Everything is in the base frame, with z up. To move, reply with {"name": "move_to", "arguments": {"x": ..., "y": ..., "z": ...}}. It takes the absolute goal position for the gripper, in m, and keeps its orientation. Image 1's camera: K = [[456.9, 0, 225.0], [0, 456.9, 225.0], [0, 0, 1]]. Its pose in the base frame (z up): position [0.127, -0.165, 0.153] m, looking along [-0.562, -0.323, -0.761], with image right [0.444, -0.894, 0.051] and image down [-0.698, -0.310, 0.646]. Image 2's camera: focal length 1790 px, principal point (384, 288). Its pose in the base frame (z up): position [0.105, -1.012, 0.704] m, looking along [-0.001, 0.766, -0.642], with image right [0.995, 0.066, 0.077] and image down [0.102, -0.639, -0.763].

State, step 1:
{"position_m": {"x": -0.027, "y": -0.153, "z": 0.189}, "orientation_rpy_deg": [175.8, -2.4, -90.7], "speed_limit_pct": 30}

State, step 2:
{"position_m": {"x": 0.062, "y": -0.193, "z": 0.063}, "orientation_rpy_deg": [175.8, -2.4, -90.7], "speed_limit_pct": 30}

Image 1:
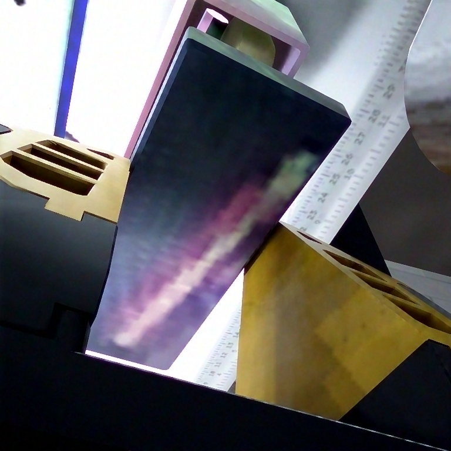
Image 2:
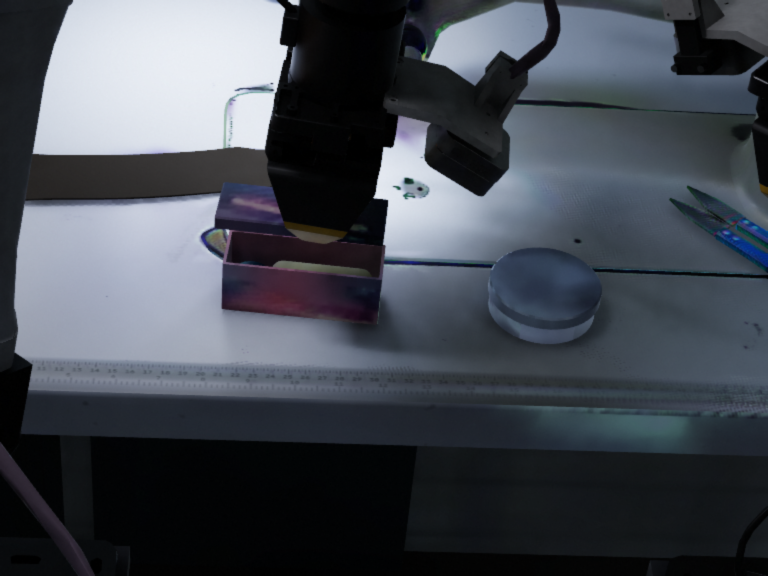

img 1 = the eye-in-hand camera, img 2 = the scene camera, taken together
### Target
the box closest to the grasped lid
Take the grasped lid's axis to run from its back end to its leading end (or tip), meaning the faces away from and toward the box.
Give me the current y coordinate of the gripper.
-0.193 m
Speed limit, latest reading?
30%
